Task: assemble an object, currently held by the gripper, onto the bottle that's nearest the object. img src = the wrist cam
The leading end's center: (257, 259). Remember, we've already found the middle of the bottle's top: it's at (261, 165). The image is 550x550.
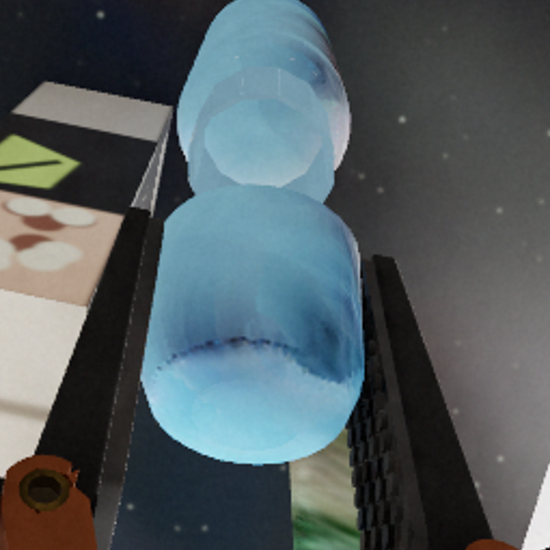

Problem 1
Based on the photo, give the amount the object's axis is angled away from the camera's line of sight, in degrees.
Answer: 48

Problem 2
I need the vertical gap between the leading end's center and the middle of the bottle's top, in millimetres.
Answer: 30.6

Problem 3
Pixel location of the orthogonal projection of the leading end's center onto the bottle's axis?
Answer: (258, 214)

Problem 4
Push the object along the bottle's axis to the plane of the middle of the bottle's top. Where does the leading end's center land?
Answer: (259, 204)

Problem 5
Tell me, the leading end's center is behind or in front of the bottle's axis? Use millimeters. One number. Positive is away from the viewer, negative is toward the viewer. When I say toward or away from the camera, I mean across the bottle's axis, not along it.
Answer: 8.7

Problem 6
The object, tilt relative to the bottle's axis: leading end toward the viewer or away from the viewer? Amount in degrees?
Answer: 26 degrees toward

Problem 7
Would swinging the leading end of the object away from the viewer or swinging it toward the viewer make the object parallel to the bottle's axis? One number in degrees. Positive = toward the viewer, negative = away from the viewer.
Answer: -26
